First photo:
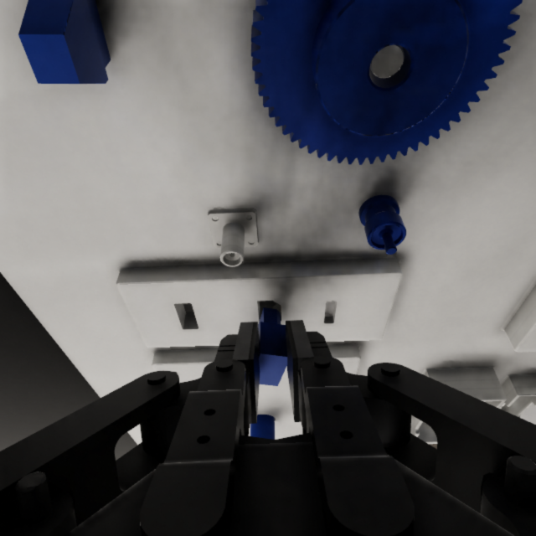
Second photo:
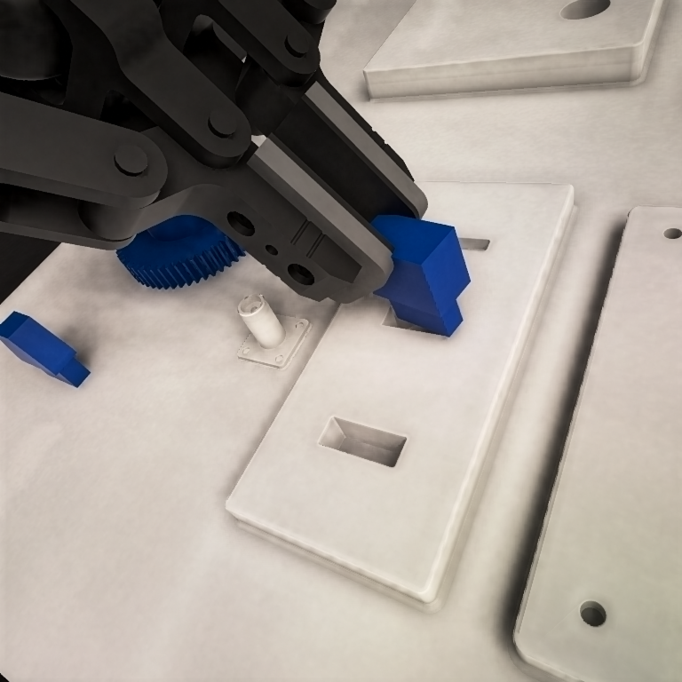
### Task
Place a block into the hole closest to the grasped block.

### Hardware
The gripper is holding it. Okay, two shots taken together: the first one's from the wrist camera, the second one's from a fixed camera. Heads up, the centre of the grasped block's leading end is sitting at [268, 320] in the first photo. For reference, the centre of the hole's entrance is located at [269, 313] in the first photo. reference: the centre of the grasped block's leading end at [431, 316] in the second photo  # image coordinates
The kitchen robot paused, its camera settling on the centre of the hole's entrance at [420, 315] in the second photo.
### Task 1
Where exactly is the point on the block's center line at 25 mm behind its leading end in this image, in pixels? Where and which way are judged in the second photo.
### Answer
[401, 240]
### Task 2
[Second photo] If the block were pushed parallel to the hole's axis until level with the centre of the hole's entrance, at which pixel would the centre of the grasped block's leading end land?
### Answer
[432, 319]
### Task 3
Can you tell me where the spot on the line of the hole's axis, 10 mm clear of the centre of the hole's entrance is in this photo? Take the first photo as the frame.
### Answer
[270, 332]
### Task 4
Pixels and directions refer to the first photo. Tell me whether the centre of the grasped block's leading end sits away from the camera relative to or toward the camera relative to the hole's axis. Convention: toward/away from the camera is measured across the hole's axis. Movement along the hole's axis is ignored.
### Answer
away
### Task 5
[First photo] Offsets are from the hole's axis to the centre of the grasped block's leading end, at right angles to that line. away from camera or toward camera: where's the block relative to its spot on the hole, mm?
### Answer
away from camera, 3.6 mm
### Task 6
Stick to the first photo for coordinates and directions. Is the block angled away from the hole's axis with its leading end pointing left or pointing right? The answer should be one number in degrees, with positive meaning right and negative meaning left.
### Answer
0
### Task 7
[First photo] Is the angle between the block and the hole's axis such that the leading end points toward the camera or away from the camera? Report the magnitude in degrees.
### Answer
away, 5 degrees
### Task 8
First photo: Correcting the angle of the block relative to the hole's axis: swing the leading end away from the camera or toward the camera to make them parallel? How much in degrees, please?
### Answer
toward, 5 degrees
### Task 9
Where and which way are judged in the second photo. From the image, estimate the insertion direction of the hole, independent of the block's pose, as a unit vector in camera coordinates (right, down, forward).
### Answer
[0.31, 0.62, 0.72]
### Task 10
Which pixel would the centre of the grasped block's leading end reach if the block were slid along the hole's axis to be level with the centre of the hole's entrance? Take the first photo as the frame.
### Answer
[268, 318]
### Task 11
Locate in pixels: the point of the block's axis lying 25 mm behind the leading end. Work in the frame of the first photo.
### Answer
[269, 368]
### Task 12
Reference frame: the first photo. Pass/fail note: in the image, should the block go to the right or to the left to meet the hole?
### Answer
To the right
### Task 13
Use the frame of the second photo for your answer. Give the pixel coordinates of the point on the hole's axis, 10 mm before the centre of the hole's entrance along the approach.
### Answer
[412, 288]
